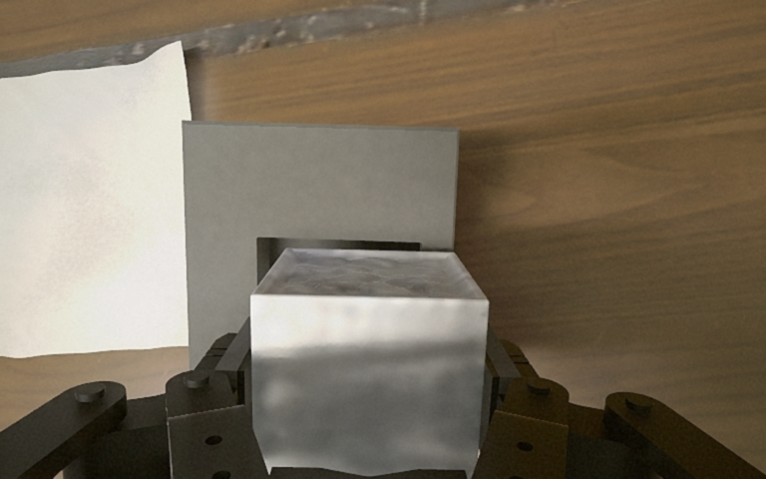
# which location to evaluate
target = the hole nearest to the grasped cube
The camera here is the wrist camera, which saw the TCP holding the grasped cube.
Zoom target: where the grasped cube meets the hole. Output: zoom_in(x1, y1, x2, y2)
zoom_in(150, 39, 590, 479)
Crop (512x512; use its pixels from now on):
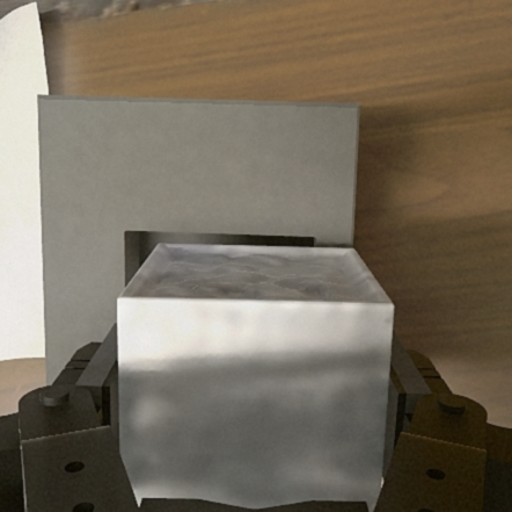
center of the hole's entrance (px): (218, 322)
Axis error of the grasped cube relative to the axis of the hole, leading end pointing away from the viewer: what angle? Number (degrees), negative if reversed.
-1
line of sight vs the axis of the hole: 19°
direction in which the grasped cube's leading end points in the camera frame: [-0.02, -0.19, 0.98]
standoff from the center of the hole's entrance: 8 mm
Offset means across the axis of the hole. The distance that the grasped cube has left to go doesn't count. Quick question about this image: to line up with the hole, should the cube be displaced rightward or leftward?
It should be displaced leftward.
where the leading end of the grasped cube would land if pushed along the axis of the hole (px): (256, 325)
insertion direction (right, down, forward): [0.03, -0.16, 0.99]
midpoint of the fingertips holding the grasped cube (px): (253, 368)
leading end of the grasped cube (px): (254, 334)
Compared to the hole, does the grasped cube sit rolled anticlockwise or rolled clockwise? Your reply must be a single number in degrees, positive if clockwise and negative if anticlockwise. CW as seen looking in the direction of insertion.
0
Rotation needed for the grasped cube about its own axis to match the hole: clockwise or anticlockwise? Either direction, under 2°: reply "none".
none
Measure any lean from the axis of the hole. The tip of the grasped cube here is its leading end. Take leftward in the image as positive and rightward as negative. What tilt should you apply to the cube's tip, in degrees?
-4°
